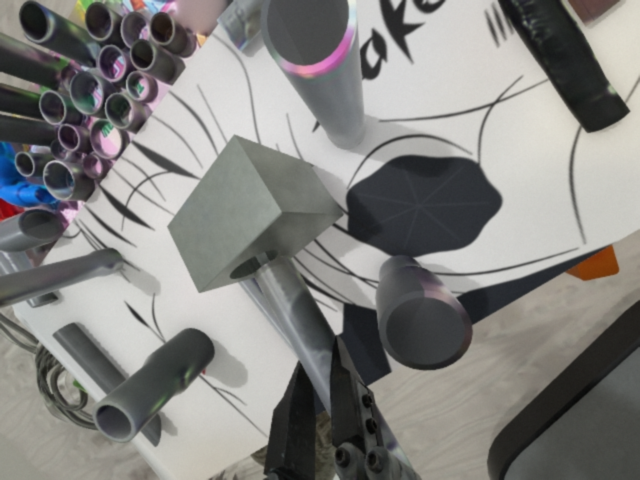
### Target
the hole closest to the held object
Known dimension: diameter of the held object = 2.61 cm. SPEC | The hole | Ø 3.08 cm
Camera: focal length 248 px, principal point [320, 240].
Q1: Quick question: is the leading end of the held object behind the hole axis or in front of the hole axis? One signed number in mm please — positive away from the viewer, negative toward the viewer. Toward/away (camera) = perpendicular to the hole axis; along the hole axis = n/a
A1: 17

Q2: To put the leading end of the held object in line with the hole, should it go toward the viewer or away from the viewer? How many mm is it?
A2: toward, 17 mm

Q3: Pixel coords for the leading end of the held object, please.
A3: [271, 265]

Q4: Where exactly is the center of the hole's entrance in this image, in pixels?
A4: [255, 264]

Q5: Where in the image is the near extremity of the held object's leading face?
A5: [270, 261]

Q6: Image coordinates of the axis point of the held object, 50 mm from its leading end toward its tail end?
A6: [310, 334]

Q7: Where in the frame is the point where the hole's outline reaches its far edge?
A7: [258, 270]

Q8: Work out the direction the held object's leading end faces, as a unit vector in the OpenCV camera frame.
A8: [-0.52, -0.83, 0.22]

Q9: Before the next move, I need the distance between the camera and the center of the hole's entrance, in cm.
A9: 15.1 cm

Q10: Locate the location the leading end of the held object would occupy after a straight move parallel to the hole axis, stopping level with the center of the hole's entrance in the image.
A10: [271, 264]

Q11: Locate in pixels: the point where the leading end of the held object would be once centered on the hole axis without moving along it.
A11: [256, 266]

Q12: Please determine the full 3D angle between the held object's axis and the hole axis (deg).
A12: 1°
